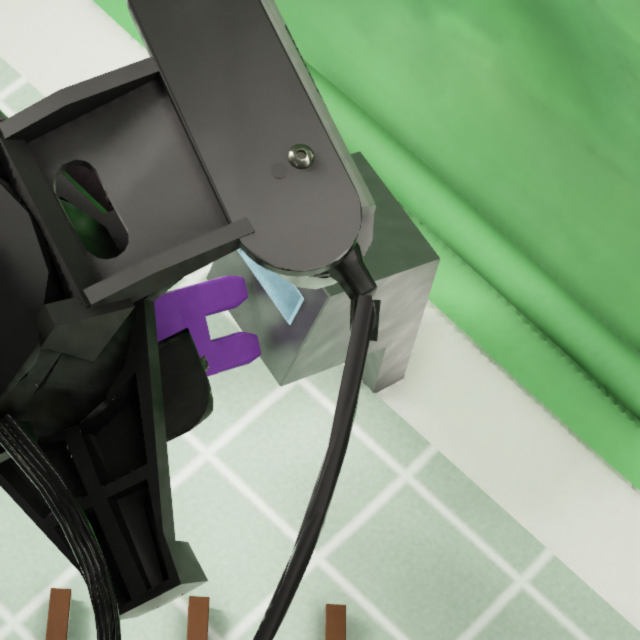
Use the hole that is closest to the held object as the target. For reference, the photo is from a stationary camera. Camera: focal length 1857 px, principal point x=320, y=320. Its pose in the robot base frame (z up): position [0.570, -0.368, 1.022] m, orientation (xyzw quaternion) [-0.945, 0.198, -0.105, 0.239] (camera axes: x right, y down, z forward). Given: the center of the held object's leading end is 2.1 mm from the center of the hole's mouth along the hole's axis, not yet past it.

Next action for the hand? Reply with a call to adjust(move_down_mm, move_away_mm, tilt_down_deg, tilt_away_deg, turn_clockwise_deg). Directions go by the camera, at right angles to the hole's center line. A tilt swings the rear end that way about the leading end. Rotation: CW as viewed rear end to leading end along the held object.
adjust(-9.8, -13.5, 2, 3, -35)
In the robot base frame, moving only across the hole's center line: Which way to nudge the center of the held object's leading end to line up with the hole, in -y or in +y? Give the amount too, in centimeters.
+y, 0.28 cm
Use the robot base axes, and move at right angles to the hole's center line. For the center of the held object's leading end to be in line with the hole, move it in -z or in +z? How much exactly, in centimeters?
+z, 1.59 cm
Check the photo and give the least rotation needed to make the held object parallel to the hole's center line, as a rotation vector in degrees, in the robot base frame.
[1, -4, 1]
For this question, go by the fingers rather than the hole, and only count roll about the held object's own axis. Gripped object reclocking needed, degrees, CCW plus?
+21°
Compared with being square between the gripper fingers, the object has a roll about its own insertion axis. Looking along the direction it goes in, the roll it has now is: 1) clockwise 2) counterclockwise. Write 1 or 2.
1
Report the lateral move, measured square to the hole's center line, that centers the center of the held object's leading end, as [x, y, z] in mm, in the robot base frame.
[4.1, 2.8, 15.9]
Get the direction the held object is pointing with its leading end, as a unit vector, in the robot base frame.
[0.94, 0.11, -0.33]
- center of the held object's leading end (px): x=250, y=316
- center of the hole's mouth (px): x=269, y=273
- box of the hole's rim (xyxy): [239, 225, 301, 321]
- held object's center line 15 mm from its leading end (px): x=208, y=327
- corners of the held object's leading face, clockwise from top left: x=237, y=276, x=245, y=275, x=263, y=355, x=255, y=356
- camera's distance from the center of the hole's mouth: 52.5 cm
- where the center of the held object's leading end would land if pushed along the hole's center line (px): x=256, y=314
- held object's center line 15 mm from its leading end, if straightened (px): x=208, y=330
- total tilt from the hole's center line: 4°
